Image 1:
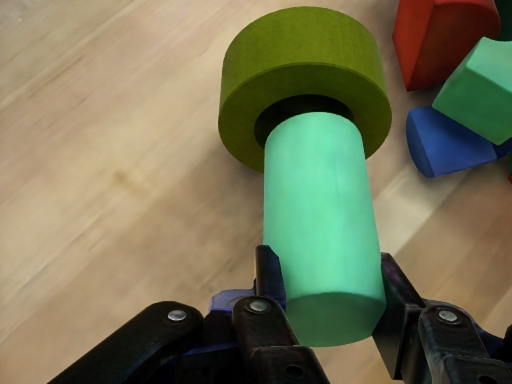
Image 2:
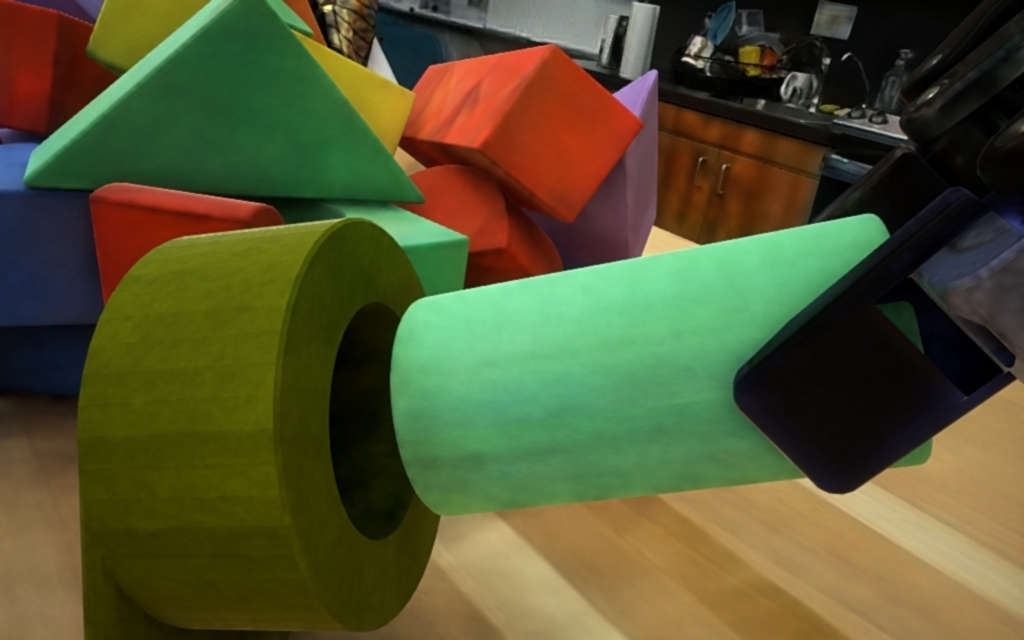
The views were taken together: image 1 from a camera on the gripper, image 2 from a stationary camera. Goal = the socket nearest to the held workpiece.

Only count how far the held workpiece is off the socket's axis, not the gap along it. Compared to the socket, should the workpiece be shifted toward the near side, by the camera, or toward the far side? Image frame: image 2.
Toward the near side, 2.5 mm.

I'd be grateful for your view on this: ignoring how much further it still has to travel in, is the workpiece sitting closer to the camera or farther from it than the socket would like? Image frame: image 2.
farther

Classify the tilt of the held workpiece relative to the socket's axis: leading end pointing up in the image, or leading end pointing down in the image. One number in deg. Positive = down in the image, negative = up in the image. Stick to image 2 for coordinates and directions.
5.2

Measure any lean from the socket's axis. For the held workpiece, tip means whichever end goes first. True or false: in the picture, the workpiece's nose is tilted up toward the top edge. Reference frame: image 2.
False

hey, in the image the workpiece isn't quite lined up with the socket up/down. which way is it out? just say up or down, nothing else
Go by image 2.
up

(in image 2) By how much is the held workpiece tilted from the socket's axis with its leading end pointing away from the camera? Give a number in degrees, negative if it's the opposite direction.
2.7

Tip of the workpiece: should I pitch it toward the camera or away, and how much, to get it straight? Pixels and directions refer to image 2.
Toward, 2.7°
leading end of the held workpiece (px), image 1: (312, 146)
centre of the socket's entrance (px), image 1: (303, 129)
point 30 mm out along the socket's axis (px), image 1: (307, 191)
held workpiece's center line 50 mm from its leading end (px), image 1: (321, 254)
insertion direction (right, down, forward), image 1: [0.02, -0.82, 0.57]
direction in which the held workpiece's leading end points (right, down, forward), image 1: [0.02, -0.76, 0.65]
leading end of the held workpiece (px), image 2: (435, 405)
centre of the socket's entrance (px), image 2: (382, 418)
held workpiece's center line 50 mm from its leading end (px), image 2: (734, 360)
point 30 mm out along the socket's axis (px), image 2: (554, 409)
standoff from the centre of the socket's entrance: 8.7 mm
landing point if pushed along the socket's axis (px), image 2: (387, 407)
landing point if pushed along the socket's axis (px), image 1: (311, 129)

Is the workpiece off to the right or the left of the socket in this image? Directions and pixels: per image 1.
The right

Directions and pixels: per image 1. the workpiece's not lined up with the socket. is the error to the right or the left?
to the right
